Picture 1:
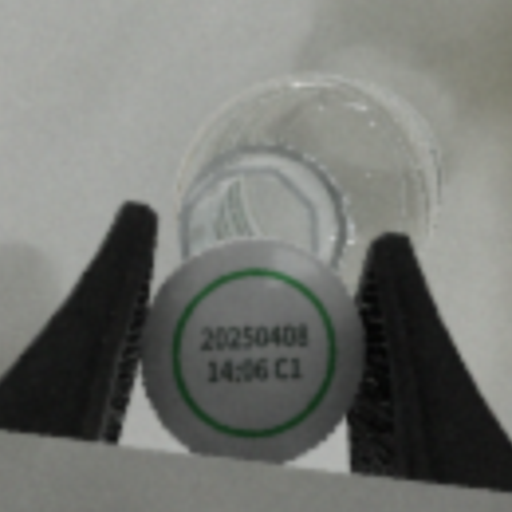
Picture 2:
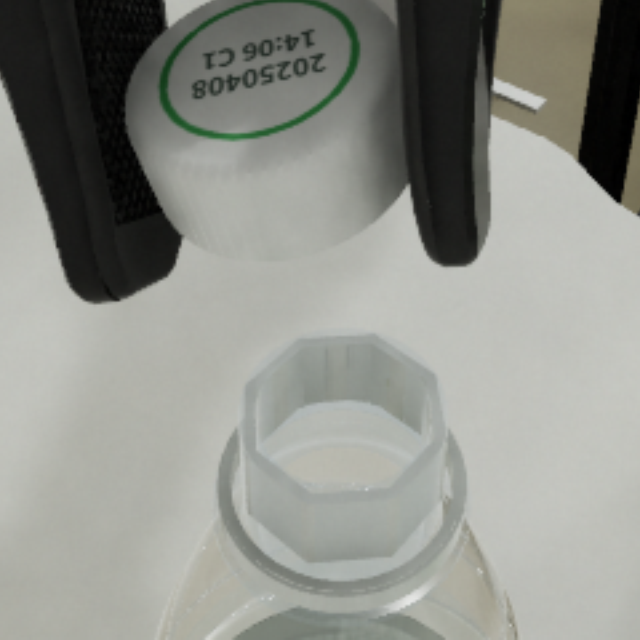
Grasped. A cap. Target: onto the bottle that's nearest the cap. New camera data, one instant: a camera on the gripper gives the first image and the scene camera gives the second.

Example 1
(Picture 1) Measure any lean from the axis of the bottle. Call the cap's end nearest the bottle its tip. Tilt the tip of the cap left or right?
Right
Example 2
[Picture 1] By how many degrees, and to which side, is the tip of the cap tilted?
13° to the left
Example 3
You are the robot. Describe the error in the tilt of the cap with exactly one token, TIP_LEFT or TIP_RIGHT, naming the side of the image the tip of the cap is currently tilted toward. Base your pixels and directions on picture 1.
TIP_LEFT
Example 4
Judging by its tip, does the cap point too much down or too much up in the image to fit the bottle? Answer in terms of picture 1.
down
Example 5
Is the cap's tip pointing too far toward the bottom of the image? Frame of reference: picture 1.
Yes
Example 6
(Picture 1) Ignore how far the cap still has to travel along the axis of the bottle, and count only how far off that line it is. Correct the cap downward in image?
No
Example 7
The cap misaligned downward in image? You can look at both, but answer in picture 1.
Yes
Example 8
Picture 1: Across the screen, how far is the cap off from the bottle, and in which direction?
5.7 mm to the right
